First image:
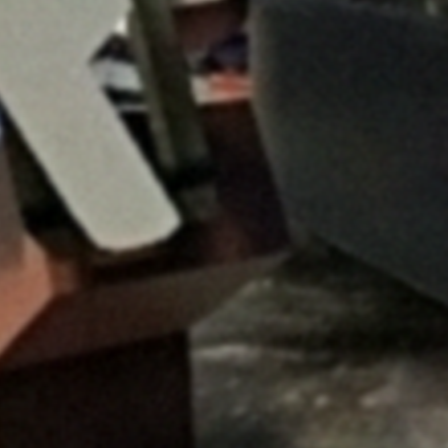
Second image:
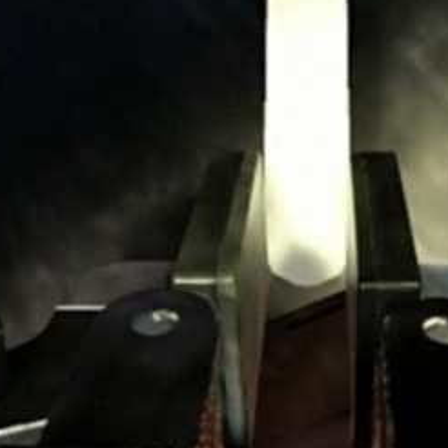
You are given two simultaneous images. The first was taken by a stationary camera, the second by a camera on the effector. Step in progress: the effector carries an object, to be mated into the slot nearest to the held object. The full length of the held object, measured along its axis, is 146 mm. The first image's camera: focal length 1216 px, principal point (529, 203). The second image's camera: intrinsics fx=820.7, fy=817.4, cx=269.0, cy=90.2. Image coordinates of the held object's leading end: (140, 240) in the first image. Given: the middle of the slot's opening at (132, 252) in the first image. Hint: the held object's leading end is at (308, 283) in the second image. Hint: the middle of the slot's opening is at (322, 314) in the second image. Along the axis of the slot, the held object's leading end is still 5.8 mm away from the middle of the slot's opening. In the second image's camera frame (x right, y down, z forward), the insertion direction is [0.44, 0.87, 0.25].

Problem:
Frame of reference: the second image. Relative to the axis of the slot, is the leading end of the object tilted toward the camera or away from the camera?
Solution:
Away
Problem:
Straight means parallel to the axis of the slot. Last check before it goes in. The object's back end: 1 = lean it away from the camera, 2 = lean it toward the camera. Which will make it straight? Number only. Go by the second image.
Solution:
1
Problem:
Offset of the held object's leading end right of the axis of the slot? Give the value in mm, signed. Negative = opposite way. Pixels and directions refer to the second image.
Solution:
0.4
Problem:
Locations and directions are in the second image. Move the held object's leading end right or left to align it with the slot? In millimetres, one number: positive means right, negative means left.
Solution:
-0.4
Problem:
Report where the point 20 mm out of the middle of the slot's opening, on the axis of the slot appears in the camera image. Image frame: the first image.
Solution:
(173, 211)
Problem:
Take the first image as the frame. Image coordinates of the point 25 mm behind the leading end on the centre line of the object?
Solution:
(117, 194)
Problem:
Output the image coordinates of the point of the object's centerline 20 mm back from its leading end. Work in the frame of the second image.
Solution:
(305, 162)
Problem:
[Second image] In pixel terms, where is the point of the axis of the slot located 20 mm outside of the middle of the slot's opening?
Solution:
(264, 205)
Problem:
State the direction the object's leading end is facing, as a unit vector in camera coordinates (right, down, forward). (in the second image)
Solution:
[0.04, 0.94, 0.33]
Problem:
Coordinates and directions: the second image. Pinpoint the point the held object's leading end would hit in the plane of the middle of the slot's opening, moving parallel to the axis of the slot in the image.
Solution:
(324, 313)
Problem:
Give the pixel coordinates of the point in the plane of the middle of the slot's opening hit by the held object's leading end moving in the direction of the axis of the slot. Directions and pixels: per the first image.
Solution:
(129, 252)
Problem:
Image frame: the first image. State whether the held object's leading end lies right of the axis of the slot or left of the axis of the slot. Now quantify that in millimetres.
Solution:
0.5 mm left
